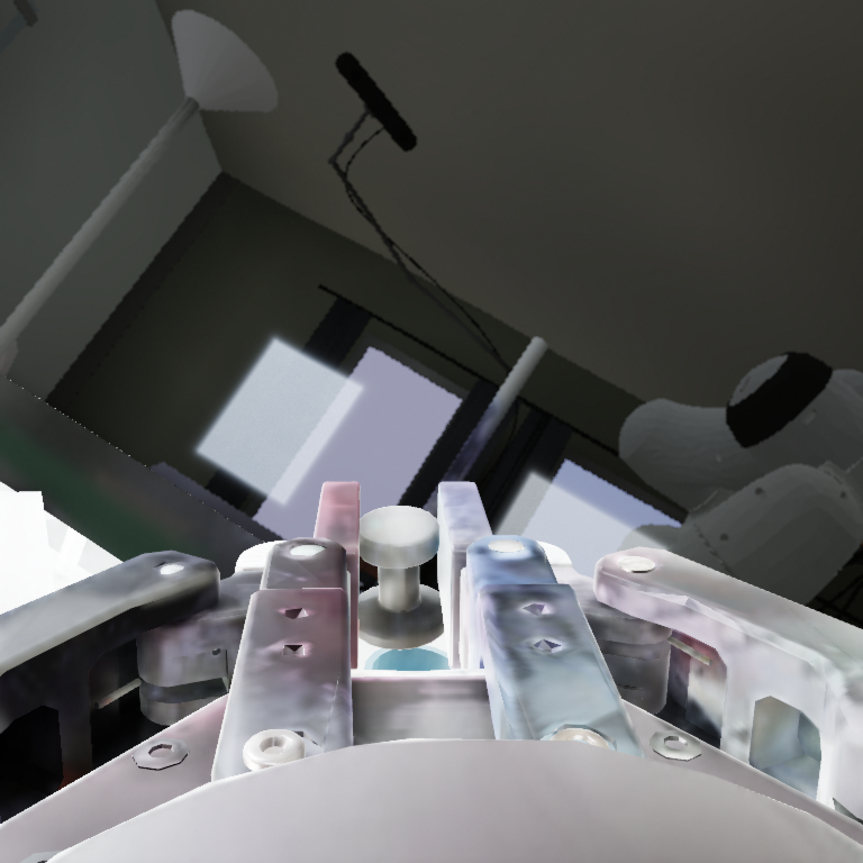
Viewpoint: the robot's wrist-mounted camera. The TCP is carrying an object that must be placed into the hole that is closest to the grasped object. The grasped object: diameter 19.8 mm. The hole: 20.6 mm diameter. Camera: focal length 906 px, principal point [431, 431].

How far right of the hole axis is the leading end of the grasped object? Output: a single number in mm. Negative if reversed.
-6.4
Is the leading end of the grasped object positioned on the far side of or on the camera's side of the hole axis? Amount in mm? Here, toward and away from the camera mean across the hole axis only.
Camera's side, 4.5 mm
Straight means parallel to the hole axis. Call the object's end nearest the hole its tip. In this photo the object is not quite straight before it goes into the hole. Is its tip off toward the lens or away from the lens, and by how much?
Away from the lens, 2°
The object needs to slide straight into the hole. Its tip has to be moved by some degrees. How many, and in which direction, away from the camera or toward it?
2 degrees, toward the camera.
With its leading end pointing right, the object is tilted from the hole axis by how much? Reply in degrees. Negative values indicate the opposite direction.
11
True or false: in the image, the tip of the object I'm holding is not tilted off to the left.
True
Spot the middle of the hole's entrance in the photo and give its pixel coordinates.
[420, 678]
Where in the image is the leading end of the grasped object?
[400, 621]
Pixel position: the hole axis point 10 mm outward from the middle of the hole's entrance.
[428, 639]
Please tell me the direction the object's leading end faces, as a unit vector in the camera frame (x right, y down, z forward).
[0.01, 0.92, 0.39]
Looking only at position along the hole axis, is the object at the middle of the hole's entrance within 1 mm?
No
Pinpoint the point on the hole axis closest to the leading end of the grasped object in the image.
[434, 616]
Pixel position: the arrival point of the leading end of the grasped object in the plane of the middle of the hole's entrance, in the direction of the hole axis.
[386, 684]
